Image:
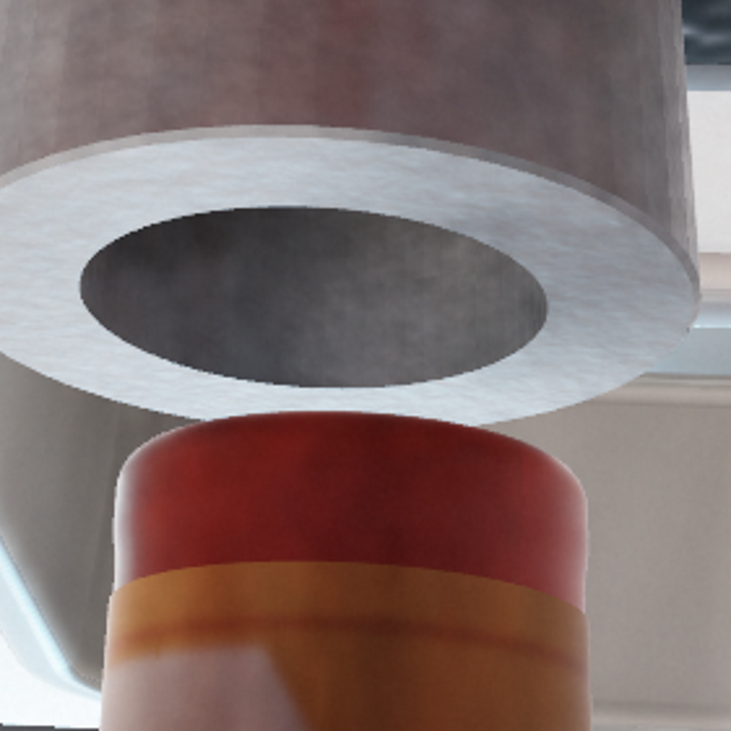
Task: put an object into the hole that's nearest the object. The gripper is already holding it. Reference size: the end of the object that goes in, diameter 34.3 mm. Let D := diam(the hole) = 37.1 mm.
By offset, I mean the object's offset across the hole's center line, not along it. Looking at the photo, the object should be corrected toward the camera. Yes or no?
No

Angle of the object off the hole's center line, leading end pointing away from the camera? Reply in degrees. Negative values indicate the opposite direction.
-2.8

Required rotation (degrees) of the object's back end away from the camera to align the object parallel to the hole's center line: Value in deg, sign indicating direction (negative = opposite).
-2.8

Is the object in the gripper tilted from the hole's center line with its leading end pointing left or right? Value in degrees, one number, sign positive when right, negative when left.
-0.2
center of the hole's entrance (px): (312, 305)
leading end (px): (352, 466)
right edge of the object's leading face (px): (582, 477)
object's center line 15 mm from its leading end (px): (346, 685)
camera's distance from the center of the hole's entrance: 17.4 cm
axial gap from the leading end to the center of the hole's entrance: 13.7 mm
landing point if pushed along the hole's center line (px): (357, 288)
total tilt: 2.8°
